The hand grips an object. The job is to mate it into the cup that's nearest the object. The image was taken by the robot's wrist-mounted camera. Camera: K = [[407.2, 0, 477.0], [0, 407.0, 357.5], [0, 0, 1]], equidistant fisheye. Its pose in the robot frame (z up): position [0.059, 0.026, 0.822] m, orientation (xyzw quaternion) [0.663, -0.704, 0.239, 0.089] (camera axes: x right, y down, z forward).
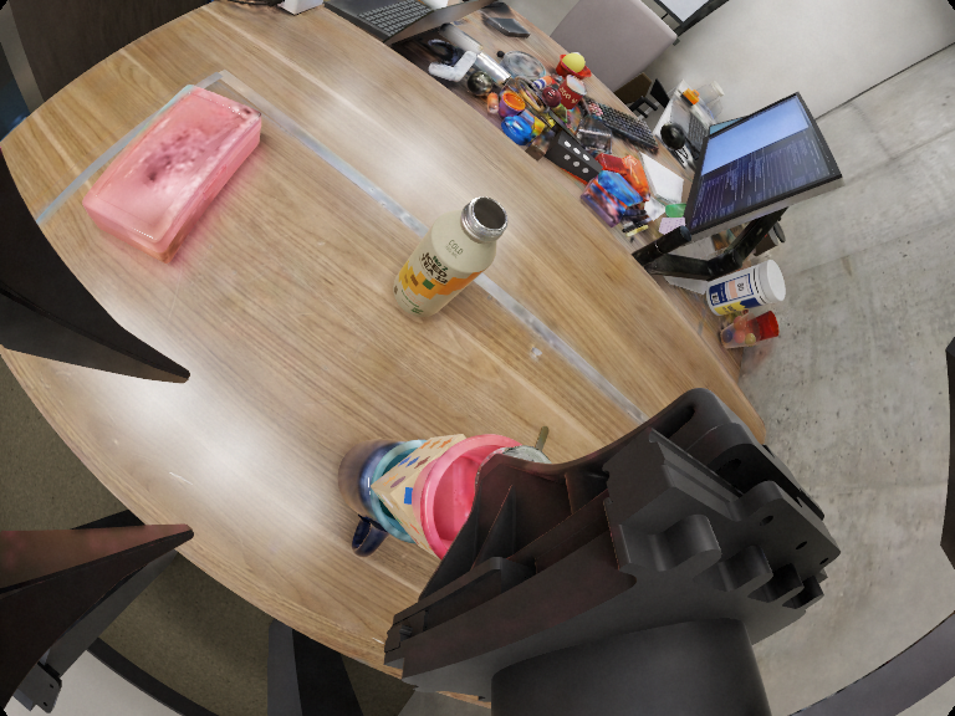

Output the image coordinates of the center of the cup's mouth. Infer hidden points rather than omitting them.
(492, 506)
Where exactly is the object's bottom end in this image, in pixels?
(507, 485)
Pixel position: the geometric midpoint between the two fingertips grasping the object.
(495, 462)
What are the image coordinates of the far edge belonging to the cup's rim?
(543, 513)
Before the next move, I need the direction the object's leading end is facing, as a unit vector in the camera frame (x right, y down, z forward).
[-0.45, 0.22, 0.87]
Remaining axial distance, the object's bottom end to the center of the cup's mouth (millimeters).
4 mm
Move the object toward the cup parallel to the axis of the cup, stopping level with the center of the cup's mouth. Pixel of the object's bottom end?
(503, 484)
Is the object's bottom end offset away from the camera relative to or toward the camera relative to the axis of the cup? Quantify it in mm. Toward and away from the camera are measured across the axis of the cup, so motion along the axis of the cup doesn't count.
4 mm away
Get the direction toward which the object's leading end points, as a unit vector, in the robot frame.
[0.00, 0.01, -1.00]
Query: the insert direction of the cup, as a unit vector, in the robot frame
[0.00, 0.00, -1.00]
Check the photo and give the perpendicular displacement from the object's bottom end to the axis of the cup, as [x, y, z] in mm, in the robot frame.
[-9.8, 7.2, 0.0]
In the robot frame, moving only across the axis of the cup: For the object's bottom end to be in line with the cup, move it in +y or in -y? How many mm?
7 mm +y
